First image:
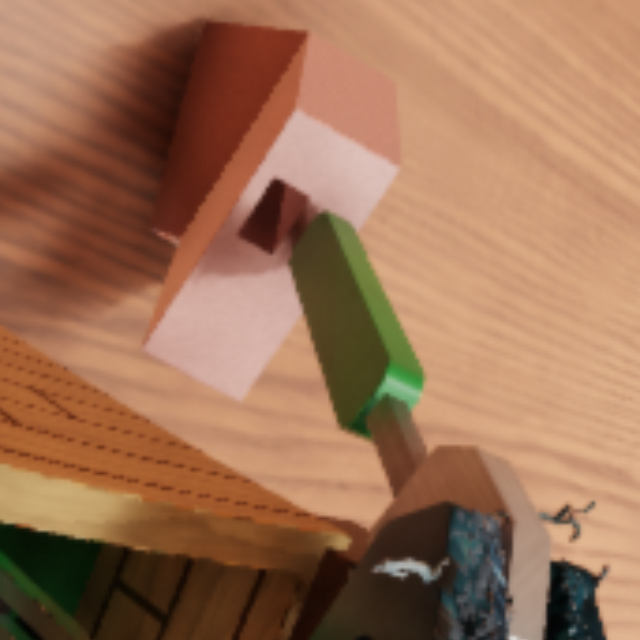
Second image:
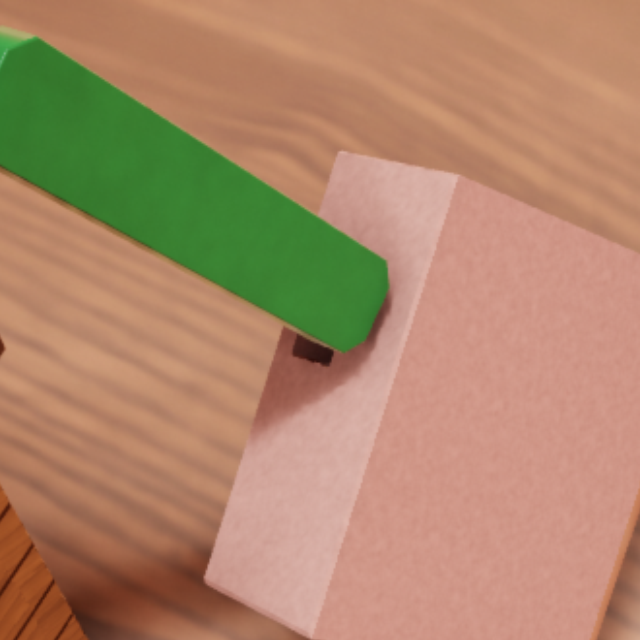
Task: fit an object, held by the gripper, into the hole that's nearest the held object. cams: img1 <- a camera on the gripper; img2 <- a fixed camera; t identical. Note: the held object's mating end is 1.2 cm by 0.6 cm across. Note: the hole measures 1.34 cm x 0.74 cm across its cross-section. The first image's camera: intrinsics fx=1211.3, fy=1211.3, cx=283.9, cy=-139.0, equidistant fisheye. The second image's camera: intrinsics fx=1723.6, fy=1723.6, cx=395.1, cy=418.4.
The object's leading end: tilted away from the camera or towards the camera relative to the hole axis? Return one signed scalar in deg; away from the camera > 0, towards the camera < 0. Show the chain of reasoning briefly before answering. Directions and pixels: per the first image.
Leading end at (318, 239)
50 mm back along its center line: (369, 369)
If it were straight, that would be at (303, 386)
The difference has a component of 22.1 px towards the camera
At about 6.16 px/mm, that's 22.1 / 6.16 = 3.6 mm
Its back end leans asin(3.6 / 50) = 4° that way, so its leading end points away from the camera
Final answer: 4
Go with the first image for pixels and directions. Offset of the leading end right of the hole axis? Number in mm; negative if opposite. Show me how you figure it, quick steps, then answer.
Leading end at (318, 239), hole at (273, 216)
Gap along the axis ≈ 2.5 mm
Pushed straight in, it lands at (318, 233)
Its miss has a component of 47.7 px right
Scale that way ≈ 5.7 px/mm
Offset = 47.7 / 5.7 = 8.4 mm
Final answer: 8.4
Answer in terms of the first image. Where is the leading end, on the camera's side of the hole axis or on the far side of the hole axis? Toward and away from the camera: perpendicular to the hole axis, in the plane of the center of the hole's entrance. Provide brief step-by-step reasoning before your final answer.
The first image: leading end at (318, 239), hole at (273, 216)
The second image: leading end at (360, 307), hole at (326, 309)
Let g be the gap along the axis, d the offset away from the first image's camera, and s the offset to the right in the first image
s ≈ 8.4 mm
In the first image it looks 2.6 mm out along the axis: 0.4 g + 0.91 d - 0.04 s = 2.6
In the second image it looks -3.8 mm out along the axis: 0.75 g - 0.27 d - 0.61 s = -3.8
Solving: g = 2.5 mm, d = 2.1 mm
Final answer: far side
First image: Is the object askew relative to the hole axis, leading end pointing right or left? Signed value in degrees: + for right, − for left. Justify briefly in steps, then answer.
Leading end at (318, 239)
50 mm back along its center line: (369, 369)
If it were straight, that would be at (303, 386)
The difference has a component of 62.7 px right
At about 7.36 px/mm, that's 62.7 / 7.36 = 8.5 mm
Its back end leans asin(8.5 / 50) = 10° that way, so its leading end points left
Final answer: -10
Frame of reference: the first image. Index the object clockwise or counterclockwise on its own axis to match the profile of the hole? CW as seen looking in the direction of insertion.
counterclockwise
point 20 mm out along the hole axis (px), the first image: (263, 264)
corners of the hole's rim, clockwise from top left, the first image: (274, 176), (310, 196), (272, 255), (236, 235)
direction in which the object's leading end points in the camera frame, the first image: [-0.11, -0.06, 0.99]
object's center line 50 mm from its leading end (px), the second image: (64, 133)
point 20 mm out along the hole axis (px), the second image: (201, 268)
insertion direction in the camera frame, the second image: [0.68, 0.19, 0.70]
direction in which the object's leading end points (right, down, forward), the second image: [0.55, 0.28, 0.79]
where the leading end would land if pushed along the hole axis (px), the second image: (375, 312)
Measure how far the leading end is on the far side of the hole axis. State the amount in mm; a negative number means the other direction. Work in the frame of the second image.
-8.5
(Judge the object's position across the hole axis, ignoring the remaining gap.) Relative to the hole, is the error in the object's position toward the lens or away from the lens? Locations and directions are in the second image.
Toward the lens
